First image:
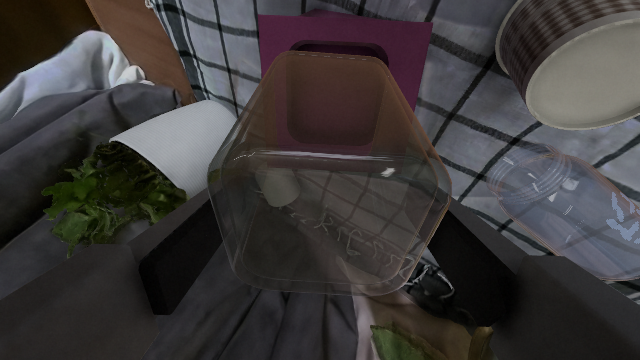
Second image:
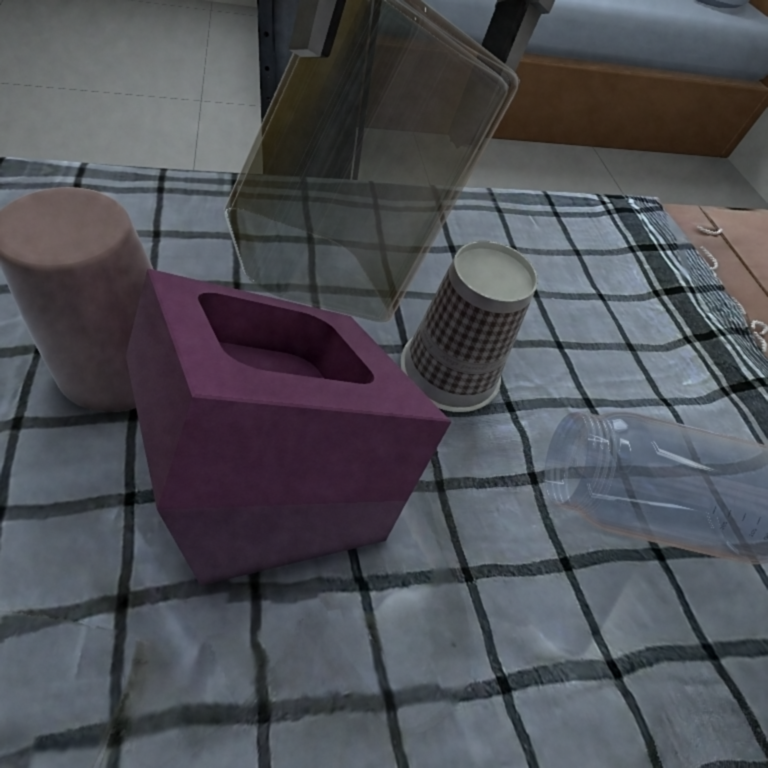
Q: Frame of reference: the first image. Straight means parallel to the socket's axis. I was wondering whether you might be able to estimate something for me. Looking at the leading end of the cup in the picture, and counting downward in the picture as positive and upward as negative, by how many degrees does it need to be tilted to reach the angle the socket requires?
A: +12°
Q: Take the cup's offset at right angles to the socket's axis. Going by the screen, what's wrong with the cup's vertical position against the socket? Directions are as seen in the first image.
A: It's low
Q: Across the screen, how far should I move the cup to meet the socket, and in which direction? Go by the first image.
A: 5.7 mm to the right
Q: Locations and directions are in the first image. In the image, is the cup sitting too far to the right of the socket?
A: No
